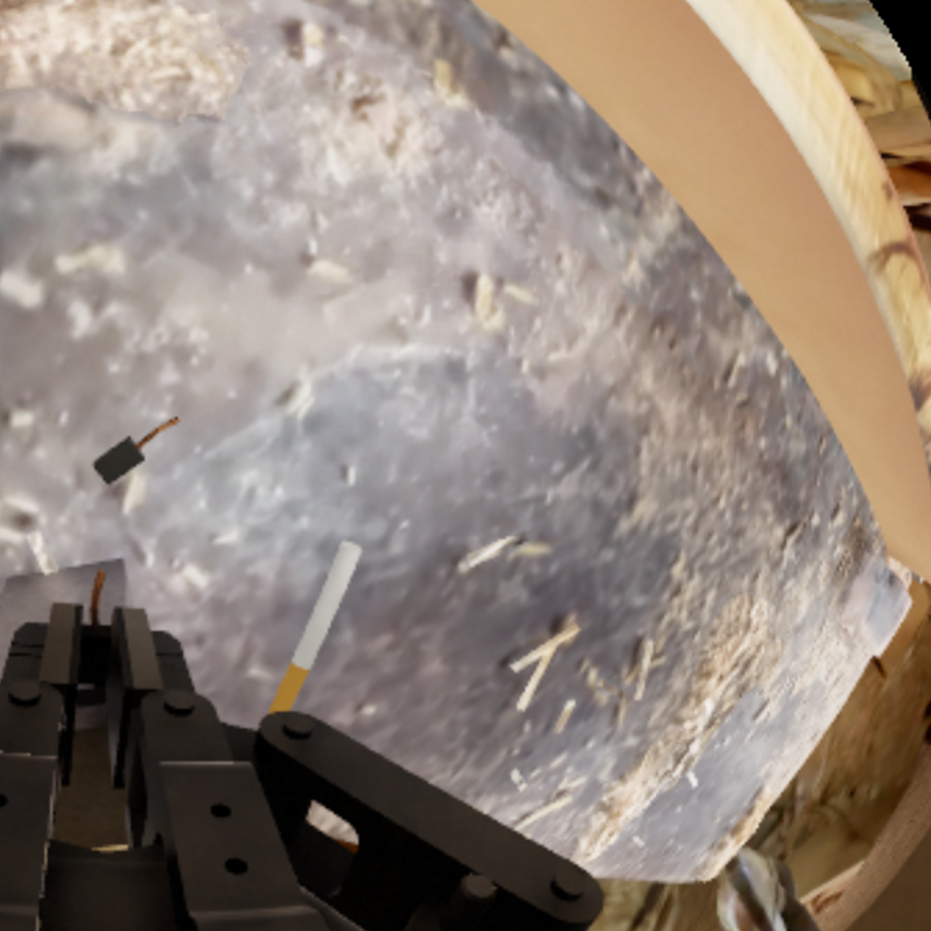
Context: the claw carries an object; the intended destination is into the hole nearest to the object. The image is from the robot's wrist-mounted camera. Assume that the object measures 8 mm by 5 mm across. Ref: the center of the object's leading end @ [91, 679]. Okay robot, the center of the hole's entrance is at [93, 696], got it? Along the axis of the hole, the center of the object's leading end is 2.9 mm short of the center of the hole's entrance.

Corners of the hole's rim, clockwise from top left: [73, 690], [114, 684], [115, 702], [72, 708]
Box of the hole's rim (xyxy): [72, 684, 115, 708]
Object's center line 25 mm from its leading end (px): [100, 587]
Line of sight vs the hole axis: 53 deg
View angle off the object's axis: 51 deg
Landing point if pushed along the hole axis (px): [93, 688]
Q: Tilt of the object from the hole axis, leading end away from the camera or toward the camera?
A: Away
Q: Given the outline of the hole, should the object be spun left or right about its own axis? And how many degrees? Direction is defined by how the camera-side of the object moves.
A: Hard to tell from this view: somewhere between 10 deg left and 22 deg right. A closer look or another angle would help.
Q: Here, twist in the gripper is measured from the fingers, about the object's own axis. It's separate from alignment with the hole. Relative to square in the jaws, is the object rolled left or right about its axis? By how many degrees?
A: Can't tell exactly from this view: somewhere between 15 deg left and 17 deg right. I'd look again from closer, or from another side.
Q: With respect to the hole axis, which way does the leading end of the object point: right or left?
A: Left
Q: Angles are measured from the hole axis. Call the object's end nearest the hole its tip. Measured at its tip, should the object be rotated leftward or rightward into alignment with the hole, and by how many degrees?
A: Rightward, 15°
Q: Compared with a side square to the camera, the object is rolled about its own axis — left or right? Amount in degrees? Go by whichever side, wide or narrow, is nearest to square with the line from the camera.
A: Unclear from this view: probably between 20 deg left and 12 deg right. A closer look or another angle would help.
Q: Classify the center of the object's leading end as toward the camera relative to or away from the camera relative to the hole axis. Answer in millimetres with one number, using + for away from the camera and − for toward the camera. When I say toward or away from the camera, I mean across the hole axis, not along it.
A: 3.0
